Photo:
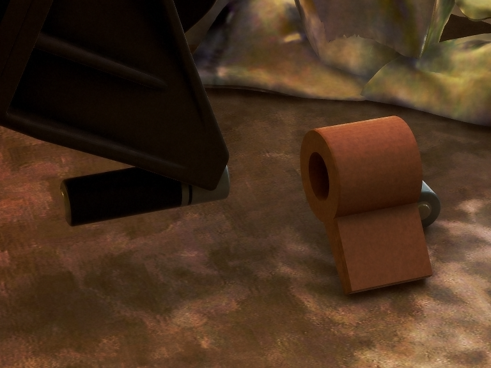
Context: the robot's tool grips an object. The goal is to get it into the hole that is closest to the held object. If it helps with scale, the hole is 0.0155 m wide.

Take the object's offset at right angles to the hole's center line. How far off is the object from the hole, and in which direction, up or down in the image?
5.4 mm up
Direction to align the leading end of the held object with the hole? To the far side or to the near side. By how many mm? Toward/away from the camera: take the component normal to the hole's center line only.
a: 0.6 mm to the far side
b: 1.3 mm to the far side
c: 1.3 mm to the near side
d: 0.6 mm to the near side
c
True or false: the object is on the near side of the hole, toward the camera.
False
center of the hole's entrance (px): (318, 176)
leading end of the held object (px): (226, 174)
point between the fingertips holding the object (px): (211, 163)
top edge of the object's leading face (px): (221, 152)
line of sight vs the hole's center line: 68 degrees
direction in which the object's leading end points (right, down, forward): [0.93, -0.17, 0.31]
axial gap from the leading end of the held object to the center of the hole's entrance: 28.9 mm
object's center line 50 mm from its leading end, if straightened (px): (64, 202)
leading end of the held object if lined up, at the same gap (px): (230, 192)
